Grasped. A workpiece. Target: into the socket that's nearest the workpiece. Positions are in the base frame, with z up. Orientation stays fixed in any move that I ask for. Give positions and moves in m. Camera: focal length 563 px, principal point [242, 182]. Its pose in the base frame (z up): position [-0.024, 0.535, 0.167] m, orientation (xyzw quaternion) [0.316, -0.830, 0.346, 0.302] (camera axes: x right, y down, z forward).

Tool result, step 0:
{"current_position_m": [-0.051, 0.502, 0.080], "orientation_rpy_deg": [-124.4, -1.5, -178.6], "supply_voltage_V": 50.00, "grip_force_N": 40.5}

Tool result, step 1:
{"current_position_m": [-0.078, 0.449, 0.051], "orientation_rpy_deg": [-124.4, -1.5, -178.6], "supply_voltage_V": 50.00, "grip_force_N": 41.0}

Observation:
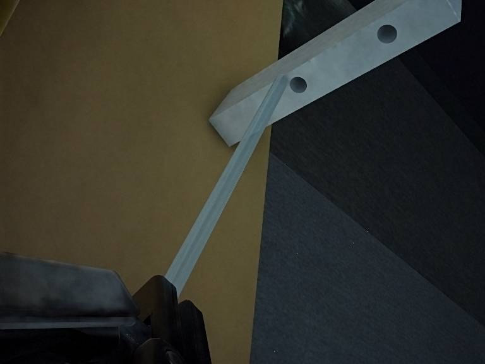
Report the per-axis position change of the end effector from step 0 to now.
[-0.027, -0.053, -0.029]
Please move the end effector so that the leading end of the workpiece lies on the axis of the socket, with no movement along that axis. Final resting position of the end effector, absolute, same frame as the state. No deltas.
[-0.084, 0.449, 0.056]
